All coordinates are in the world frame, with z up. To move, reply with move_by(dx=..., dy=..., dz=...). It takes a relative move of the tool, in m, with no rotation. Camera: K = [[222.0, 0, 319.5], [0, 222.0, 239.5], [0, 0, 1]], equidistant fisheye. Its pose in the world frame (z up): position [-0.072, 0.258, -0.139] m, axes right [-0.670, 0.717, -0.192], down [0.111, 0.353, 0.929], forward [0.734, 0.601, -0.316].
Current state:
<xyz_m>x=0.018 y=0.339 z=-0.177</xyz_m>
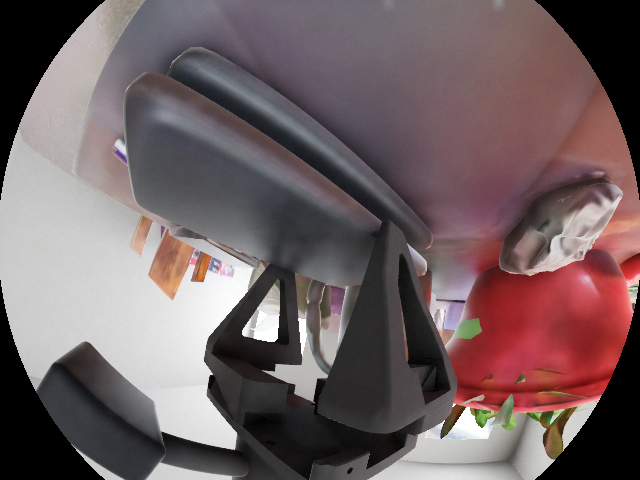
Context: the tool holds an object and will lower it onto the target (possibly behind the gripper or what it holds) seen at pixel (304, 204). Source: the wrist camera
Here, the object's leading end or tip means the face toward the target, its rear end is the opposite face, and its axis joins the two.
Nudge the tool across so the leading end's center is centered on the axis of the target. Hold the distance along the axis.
move_by(dx=-0.004, dy=0.006, dz=0.000)
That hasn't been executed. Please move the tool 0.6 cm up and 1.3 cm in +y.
move_by(dx=0.000, dy=0.013, dz=0.006)
